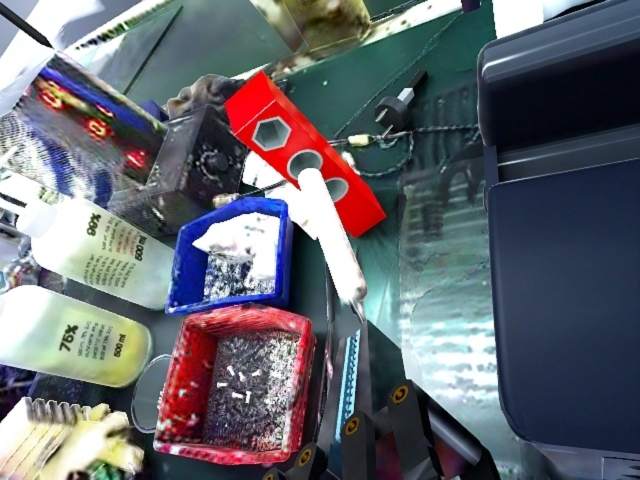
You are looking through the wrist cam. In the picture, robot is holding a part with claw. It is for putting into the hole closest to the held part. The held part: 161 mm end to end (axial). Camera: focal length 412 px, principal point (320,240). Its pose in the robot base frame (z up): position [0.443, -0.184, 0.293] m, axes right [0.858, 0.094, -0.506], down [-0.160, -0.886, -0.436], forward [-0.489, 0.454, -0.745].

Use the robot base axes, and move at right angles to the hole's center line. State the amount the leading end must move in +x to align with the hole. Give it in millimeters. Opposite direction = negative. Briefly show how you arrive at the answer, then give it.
Move right ≈ 0.6 mm, along [0.87, 0.43, -0.25]
Move away from the camera ≈ -2.7 mm, along [-0.23, -0.11, -0.97]
x: 0.6 × 0.87 + -2.7 × -0.23 = 1.1 mm
Final answer: 1.1
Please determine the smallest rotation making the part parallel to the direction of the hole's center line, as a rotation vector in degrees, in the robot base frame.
[1, 1, 1]
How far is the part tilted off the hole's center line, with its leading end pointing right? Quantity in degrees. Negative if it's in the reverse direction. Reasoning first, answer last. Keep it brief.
Leading end at (308,175)
50 mm back along its center line: (328,225)
If it were straight, that would be at (330,225)
The difference has a component of 2.3 px left
At about 1.6 px/mm, that's 2.3 / 1.6 = 1.4 mm
Its rear end leans asin(1.4 / 50) = 2° that way, so its leading end points right
Final answer: 2
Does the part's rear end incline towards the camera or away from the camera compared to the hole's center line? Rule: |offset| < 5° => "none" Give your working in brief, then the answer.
If it were straight, the part would be seen about 43° from end-on
It's seen about 41° from end-on
Its rear end leans 43 - 41 = 2° towards the camera, so its leading end points away from the camera
Final answer: none
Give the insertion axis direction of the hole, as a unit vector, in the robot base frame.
[-0.44, 0.90, 0.00]
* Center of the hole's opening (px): (304,165)
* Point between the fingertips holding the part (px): (370,349)
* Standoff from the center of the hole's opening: 7.8 mm
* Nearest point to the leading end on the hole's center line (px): (307,172)
